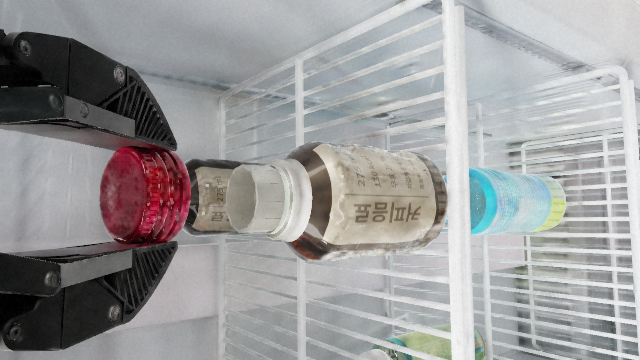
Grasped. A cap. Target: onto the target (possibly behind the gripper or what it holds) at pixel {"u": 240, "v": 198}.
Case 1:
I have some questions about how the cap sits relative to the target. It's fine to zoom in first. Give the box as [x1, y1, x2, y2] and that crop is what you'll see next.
[70, 50, 340, 320]
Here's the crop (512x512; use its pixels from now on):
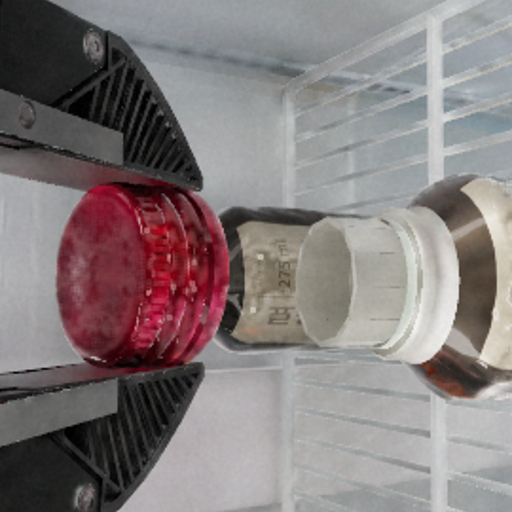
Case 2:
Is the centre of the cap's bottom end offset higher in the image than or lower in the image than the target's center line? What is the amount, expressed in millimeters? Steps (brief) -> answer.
Leading end at (180, 276), target at (323, 281)
Gap along the axis ≈ 39.8 mm
Pushed straight on, it lands at (342, 279)
Its miss has a component of 2.4 px toward the top of the picture
Scale that way ≈ 3.99 px/mm
Offset = 2.4 / 3.99 = 0.6 mm
So: 0.6 mm higher
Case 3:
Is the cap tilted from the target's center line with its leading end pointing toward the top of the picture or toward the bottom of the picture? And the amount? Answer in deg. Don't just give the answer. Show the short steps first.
Leading end at (180, 276)
10 mm back along its center line: (137, 275)
If it were straight, that would be at (132, 275)
The difference has a component of 0.2 px toward the top of the picture
At about 4.8 px/mm, that's 0.2 / 4.8 = 0.0 mm
Its back end leans asin(0.0 / 10) = 0° that way
So: 0°
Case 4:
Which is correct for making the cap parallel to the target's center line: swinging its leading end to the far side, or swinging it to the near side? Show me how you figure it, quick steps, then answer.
Leading end at (180, 276)
10 mm back along its center line: (137, 275)
If it were straight, that would be at (132, 275)
The difference has a component of 3.5 px to the near side
At about 1.41 px/mm, that's 3.5 / 1.41 = 2.5 mm
Its back end leans asin(2.5 / 10) = 14° that way, so its leading end points to the far side
So: near side
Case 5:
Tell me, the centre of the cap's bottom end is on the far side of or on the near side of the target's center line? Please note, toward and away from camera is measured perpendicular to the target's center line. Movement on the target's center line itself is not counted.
near side
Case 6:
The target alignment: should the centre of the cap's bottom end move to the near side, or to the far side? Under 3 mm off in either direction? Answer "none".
far side
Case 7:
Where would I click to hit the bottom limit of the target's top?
(322, 347)
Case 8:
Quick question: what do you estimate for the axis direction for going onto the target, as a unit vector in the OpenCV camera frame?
[0.79, 0.04, 0.62]
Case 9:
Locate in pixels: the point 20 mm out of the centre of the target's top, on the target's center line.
(249, 280)
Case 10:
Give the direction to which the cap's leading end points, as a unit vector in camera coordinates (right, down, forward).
[0.61, 0.05, 0.79]
